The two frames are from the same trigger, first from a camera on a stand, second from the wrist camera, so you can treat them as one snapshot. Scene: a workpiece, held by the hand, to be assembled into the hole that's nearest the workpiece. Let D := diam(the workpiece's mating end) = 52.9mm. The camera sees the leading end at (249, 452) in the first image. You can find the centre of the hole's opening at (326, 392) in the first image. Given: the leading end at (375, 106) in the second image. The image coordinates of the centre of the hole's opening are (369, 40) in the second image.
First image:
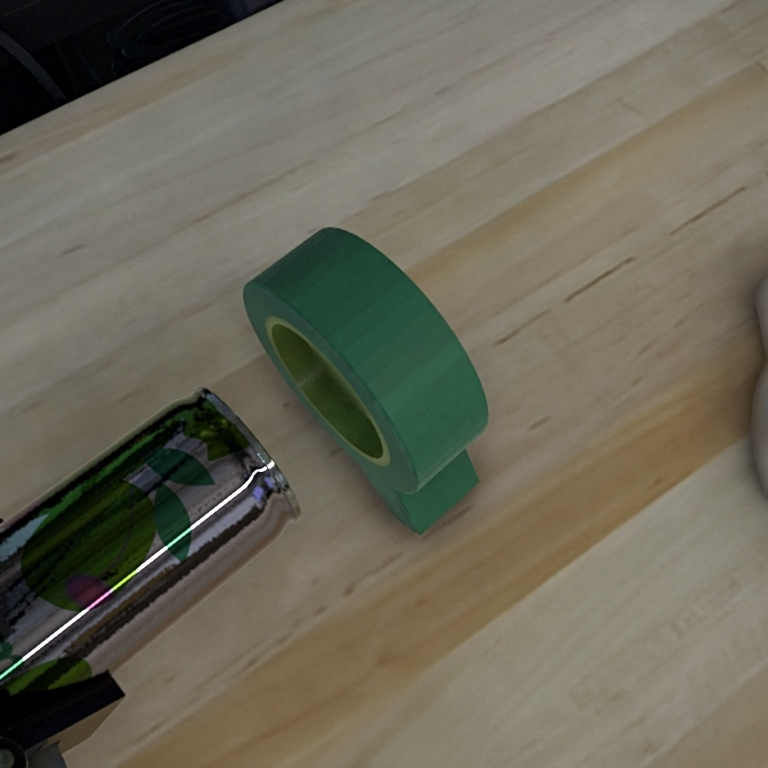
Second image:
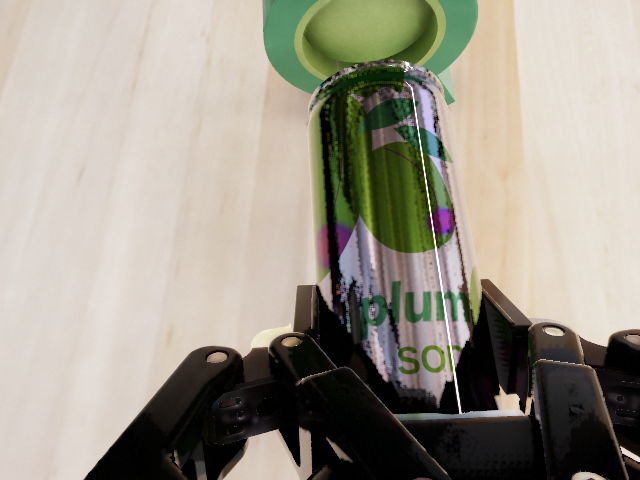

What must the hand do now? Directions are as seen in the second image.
Swing the workpiece's tail end 3 degrees further from the camera, pivoting on its leading end. Shift the workpiece 0.07 cm to the right. Then guide it straight in.
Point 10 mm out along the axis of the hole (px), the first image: (302, 412)
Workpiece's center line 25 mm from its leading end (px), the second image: (381, 163)
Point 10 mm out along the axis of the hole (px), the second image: (371, 61)
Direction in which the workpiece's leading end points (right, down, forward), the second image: [-0.06, -0.93, 0.36]
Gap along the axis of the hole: 3.08 cm
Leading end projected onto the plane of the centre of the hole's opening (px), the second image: (367, 40)
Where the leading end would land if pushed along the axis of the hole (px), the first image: (324, 391)
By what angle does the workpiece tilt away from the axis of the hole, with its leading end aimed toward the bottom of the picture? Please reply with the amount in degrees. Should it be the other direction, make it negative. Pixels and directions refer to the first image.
1
